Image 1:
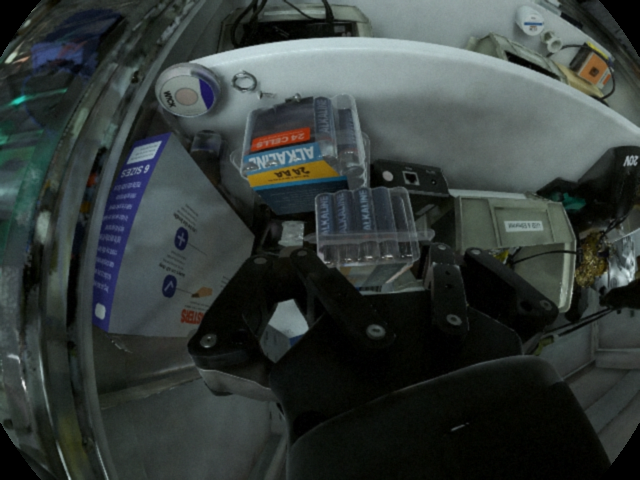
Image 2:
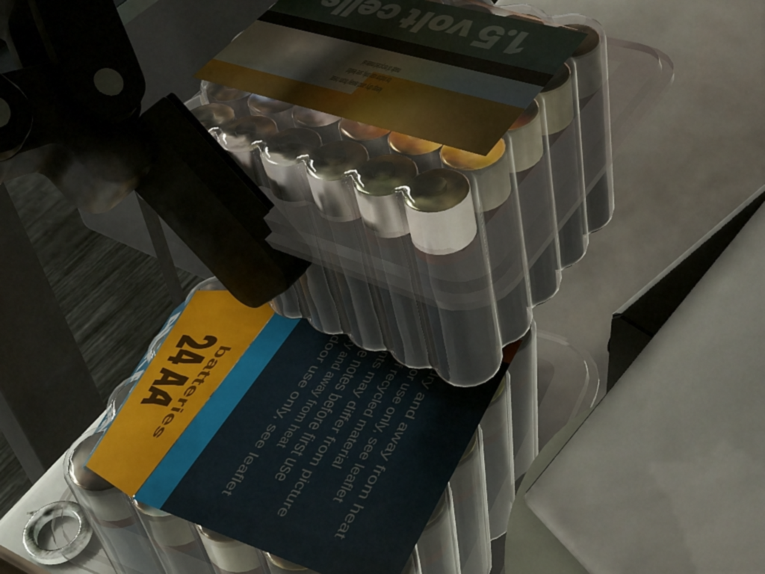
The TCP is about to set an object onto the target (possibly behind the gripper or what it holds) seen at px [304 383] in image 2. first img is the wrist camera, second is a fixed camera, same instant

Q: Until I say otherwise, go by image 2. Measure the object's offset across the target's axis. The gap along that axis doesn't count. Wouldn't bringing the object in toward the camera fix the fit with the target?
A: Yes
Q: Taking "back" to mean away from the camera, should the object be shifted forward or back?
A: forward
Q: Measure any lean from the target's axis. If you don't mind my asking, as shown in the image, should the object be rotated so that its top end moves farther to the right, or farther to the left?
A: Its top end should move 4.4° farther to the right.
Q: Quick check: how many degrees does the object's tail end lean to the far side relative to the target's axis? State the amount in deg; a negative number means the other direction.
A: 2.9
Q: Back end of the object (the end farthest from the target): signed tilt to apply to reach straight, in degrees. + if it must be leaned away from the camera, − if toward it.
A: -2.9°
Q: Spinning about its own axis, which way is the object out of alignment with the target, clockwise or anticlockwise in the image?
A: It's out clockwise.
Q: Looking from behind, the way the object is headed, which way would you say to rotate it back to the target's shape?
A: Counterclockwise.
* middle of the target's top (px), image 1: (310, 191)
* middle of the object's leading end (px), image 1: (357, 212)
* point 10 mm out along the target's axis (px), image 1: (311, 204)
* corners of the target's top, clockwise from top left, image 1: (237, 173), (364, 153), (365, 206), (276, 216)
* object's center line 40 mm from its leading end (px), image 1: (362, 270)
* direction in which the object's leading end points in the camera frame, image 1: [-0.04, -0.93, 0.37]
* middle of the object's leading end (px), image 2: (411, 247)
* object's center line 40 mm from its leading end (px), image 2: (374, 79)
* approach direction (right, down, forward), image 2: [0.10, 0.69, 0.72]
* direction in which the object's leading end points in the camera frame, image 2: [0.18, 0.71, 0.68]
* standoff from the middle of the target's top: 14 mm
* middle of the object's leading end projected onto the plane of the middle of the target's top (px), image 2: (417, 297)
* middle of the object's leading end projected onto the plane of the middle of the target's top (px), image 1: (354, 193)
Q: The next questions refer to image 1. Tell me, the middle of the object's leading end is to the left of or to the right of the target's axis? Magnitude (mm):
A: right, 30 mm
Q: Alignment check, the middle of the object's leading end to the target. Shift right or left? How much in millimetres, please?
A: left, 30 mm
